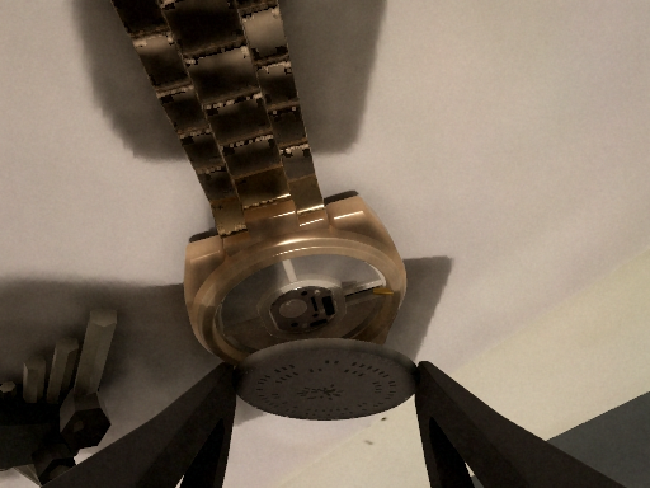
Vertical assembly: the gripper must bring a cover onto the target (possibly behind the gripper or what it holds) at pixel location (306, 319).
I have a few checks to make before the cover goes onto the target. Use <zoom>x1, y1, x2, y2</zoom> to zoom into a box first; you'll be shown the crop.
<zoom>140, 118, 510, 488</zoom>
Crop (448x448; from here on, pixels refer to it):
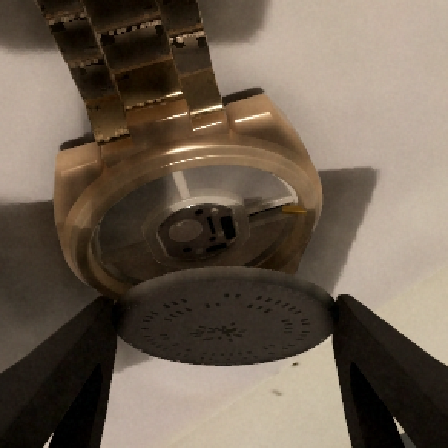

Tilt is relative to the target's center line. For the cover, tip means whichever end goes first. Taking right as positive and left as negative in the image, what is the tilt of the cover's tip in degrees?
13.1°

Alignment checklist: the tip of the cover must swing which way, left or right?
left

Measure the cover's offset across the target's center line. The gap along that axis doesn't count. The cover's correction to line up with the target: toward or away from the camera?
Toward

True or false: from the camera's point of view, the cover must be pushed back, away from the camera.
False

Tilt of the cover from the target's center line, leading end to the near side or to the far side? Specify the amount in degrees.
Near side, 2.5°

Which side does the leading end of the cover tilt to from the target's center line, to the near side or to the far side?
Near side

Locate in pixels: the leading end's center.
[225, 320]

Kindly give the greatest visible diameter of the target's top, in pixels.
249 px

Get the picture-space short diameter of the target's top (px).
147 px

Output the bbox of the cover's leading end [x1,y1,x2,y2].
[112, 264, 338, 359]

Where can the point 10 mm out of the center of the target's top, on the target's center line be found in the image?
[211, 286]

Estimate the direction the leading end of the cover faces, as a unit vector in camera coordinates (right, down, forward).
[-0.01, -0.74, 0.67]

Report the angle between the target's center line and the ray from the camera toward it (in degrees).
55.4°

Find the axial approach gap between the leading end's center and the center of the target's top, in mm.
6.3 mm
